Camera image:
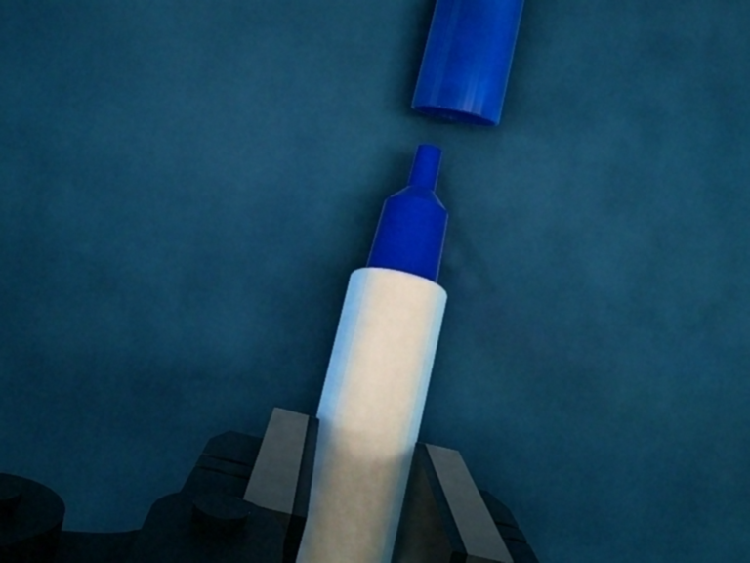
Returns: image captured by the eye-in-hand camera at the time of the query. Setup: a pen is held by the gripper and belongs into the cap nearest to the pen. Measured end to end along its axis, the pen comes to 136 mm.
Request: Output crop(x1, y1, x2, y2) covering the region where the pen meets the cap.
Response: crop(250, 70, 530, 350)
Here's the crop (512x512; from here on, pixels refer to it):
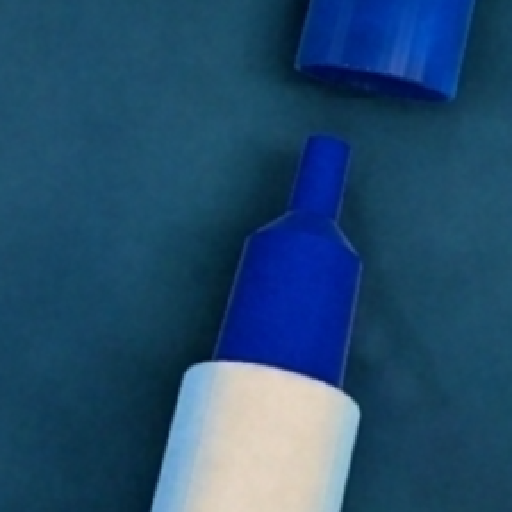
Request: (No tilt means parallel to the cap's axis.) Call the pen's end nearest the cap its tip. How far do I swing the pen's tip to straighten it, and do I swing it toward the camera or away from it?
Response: 20°, toward the camera
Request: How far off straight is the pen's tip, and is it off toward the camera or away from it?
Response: 20°, away from the camera
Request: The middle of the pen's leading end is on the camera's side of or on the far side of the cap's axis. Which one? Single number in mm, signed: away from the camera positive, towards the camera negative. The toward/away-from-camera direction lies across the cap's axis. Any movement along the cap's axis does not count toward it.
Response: -3
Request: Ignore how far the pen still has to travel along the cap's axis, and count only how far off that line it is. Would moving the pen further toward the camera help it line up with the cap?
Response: No
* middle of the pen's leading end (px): (328, 146)
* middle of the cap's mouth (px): (373, 83)
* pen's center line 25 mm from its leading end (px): (265, 423)
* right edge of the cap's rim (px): (448, 99)
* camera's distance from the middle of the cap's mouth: 12.8 cm
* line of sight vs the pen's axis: 66 degrees
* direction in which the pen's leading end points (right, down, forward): [0.22, -0.95, 0.24]
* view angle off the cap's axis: 83 degrees
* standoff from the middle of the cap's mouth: 6 mm
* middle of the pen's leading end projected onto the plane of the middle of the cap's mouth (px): (344, 73)
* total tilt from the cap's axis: 20 degrees
